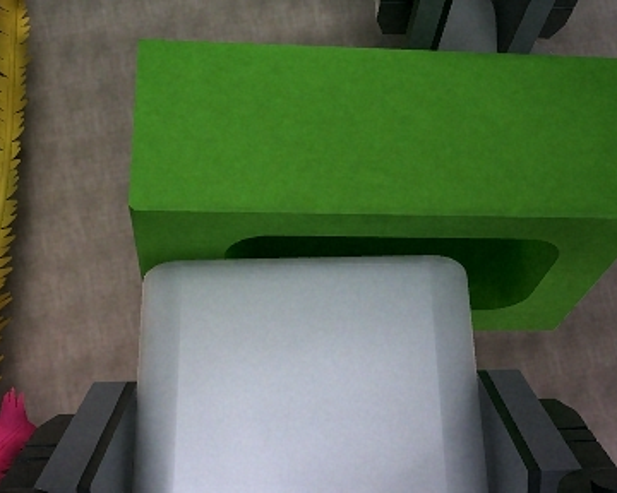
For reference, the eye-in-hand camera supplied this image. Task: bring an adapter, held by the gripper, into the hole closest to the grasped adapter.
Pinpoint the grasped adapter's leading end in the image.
[306, 287]
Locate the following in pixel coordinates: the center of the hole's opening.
[387, 276]
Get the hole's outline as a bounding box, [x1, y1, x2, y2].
[223, 234, 572, 310]
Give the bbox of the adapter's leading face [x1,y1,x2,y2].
[138, 249, 470, 320]
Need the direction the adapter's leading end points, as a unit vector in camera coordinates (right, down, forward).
[-0.04, -0.90, 0.43]
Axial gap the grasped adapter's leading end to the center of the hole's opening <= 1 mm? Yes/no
yes
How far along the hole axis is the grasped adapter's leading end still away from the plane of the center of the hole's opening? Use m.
0.0001 m
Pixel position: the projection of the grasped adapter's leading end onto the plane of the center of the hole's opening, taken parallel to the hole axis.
[306, 286]
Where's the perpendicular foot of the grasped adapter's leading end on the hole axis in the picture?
[387, 277]
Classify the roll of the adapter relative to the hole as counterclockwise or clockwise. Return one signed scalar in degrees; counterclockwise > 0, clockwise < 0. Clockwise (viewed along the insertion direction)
+5
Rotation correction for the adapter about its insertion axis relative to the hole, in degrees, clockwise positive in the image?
+5
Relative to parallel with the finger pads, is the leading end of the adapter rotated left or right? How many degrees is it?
0°
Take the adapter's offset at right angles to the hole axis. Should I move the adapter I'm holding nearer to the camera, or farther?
I should move it nearer.
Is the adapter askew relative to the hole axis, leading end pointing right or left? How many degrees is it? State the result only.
0°
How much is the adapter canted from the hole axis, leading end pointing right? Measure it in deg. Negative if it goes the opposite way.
0
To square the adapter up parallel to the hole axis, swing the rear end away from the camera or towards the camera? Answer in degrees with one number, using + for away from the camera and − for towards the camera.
0
